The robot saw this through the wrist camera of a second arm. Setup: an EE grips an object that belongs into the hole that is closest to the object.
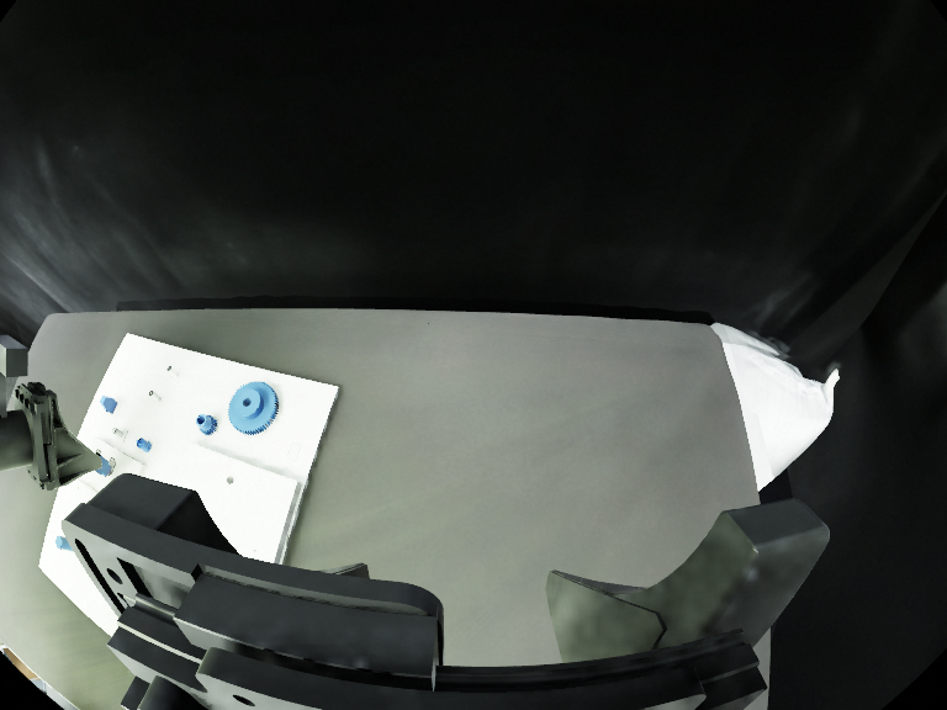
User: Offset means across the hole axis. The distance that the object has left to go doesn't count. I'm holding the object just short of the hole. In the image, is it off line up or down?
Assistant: down
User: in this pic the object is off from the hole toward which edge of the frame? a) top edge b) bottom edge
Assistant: b
